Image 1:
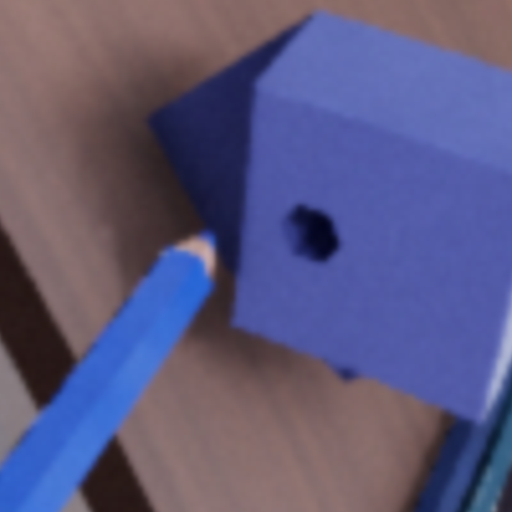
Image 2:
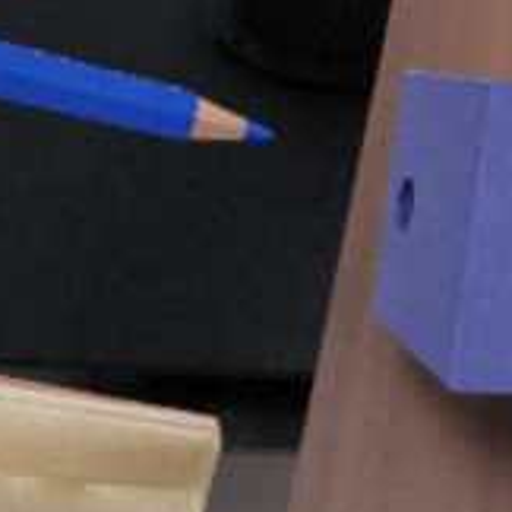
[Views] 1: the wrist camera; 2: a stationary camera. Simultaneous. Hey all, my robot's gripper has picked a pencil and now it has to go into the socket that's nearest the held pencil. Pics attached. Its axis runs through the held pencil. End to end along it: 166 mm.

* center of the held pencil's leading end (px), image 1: (210,237)
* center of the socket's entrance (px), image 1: (310,234)
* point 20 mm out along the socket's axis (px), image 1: (257,309)
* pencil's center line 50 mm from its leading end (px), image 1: (66,437)
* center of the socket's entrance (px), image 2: (405,204)
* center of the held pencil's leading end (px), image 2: (271,136)
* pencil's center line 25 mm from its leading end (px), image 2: (79,89)
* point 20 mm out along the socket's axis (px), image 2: (262,189)
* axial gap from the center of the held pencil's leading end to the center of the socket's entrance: 18.3 mm
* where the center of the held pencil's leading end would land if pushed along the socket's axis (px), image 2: (397,152)
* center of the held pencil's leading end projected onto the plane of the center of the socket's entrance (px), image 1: (261,171)

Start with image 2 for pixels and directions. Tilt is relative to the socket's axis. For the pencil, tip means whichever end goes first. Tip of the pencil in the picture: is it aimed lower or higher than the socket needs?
lower

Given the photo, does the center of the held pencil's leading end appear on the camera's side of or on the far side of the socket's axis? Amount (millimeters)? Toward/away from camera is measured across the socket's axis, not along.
far side, 6.7 mm

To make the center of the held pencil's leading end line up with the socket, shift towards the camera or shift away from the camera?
towards

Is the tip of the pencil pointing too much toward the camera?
No
